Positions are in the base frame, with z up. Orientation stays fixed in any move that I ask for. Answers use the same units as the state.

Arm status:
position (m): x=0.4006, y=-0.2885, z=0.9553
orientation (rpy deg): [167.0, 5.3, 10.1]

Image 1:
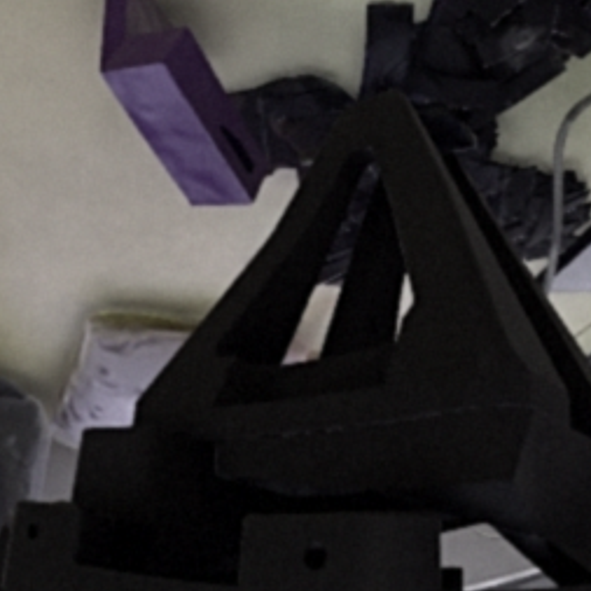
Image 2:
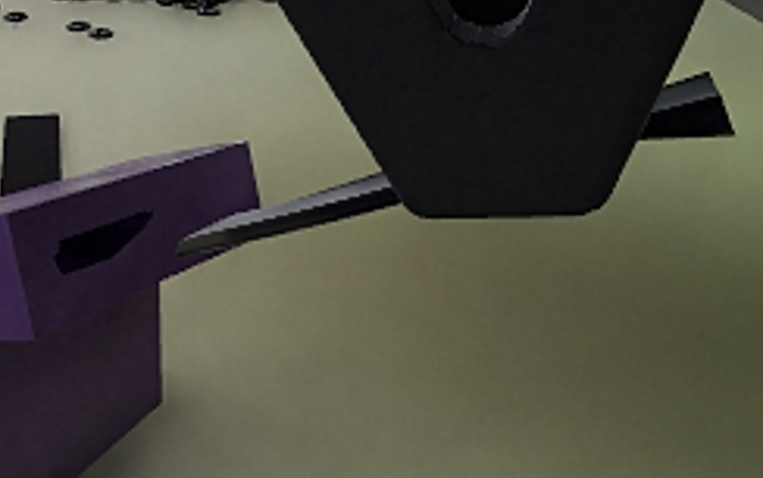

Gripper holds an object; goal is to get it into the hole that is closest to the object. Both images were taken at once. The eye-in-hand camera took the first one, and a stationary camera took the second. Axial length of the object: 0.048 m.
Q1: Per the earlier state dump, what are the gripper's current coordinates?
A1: x=0.4006, y=-0.2885, z=0.9553
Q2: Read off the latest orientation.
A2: [167.0, 5.3, 10.1]
